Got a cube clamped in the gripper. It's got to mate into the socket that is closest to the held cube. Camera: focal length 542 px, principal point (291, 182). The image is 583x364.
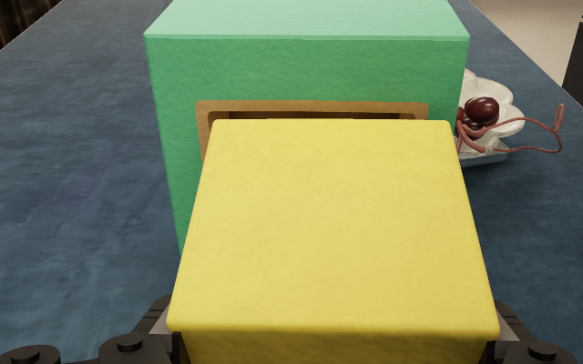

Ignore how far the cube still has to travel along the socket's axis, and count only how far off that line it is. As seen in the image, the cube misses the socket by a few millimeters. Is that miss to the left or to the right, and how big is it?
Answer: To the right, 6 mm
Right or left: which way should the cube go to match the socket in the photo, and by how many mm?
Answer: Left, 6 mm
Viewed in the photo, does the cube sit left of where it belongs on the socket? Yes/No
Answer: No
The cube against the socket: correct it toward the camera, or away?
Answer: away
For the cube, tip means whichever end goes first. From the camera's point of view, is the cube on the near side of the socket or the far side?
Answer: The near side.
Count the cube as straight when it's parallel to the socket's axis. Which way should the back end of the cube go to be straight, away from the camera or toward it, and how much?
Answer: Toward the camera, 10 degrees.
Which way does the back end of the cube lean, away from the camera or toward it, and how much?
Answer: Away from the camera, 10 degrees.
